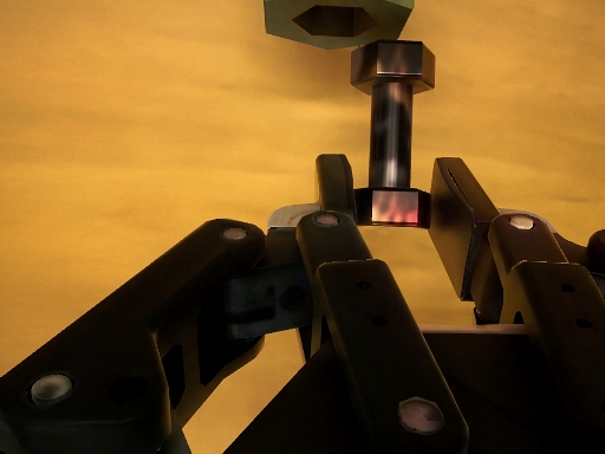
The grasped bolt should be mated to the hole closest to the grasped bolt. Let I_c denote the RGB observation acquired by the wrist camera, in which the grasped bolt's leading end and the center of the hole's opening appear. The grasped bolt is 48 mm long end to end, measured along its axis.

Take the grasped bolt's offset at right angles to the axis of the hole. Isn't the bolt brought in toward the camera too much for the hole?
No

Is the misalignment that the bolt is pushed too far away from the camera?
Yes

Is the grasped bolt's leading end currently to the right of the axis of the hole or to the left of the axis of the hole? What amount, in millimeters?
right, 15.9 mm

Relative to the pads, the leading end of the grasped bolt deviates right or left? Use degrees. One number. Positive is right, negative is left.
2

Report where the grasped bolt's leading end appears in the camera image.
[393, 49]

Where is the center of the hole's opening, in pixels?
[335, 22]

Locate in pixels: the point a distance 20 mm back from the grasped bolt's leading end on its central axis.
[391, 123]

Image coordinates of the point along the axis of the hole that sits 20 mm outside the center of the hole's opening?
[332, 95]

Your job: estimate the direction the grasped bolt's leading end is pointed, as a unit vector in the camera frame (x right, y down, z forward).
[0.04, -1.00, 0.05]

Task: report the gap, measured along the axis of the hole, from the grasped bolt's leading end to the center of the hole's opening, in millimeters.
6.7 mm

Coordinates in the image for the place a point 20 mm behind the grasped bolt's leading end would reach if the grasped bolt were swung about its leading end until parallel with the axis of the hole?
[391, 122]

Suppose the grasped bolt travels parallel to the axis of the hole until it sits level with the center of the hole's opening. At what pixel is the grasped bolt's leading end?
[394, 25]
